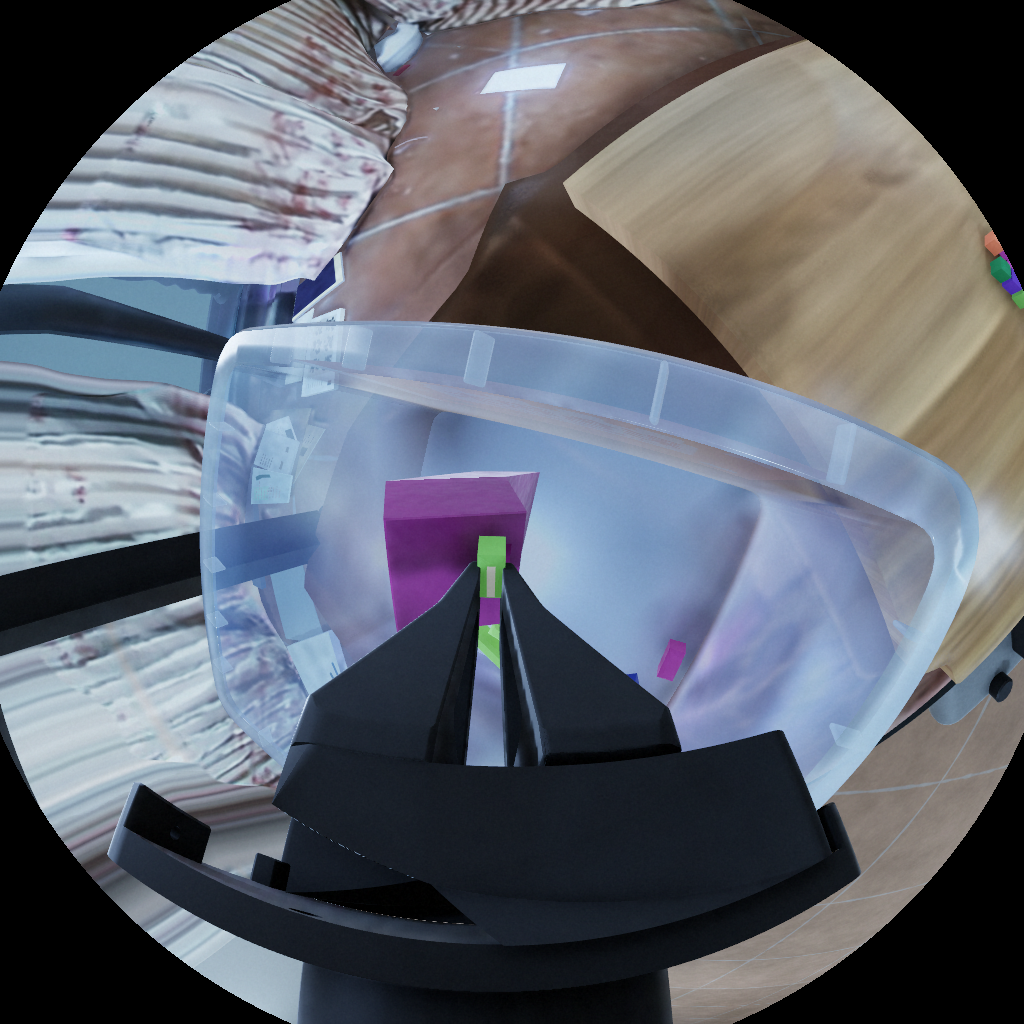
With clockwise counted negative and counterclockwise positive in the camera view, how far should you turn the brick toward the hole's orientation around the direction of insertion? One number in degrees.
-3°
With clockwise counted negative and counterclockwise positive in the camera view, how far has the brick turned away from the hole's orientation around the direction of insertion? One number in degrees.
+3°
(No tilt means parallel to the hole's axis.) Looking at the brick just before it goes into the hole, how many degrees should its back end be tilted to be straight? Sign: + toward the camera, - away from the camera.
-4°
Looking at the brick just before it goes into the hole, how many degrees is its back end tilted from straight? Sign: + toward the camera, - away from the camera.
+4°
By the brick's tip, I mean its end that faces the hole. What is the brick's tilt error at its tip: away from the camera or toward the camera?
The tip is off by 4° away from the camera.
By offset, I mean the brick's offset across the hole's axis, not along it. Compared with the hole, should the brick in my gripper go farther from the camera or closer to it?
It should go farther from the camera.
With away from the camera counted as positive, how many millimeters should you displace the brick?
7 mm
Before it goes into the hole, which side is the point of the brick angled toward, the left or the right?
It's angled toward the right.
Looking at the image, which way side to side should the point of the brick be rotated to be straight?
Left
